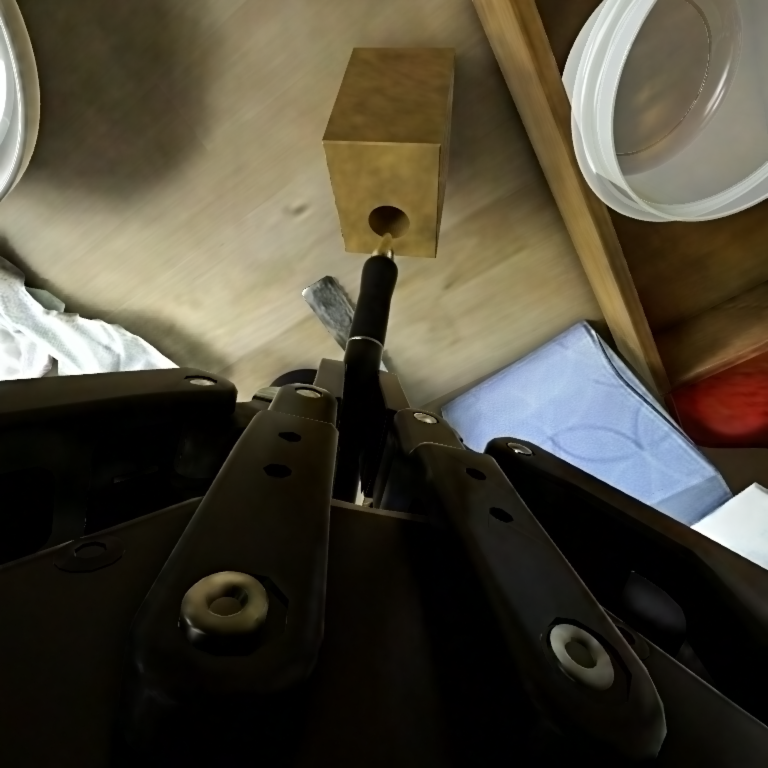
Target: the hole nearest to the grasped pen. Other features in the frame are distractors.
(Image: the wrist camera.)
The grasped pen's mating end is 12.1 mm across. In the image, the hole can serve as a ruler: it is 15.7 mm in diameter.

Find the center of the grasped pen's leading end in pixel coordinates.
[387, 235]
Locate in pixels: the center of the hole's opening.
[389, 222]
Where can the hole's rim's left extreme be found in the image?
[368, 218]
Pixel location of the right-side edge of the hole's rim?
[409, 227]
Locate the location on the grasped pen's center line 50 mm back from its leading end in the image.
[363, 356]
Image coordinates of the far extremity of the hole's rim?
[385, 237]
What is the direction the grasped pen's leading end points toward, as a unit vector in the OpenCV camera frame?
[0.15, -0.89, 0.43]
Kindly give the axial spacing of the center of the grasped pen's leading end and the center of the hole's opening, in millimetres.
11.0 mm
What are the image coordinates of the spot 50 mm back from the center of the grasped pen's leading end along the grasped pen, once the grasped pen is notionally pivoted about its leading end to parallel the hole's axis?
[362, 356]
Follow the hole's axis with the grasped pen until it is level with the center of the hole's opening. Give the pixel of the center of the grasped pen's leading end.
[392, 213]
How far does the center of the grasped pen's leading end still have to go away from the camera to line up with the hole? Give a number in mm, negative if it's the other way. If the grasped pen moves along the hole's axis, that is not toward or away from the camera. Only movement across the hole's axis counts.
+4.9
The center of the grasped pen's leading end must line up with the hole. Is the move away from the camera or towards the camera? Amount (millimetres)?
away, 4.9 mm
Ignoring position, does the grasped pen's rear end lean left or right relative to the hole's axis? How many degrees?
0°
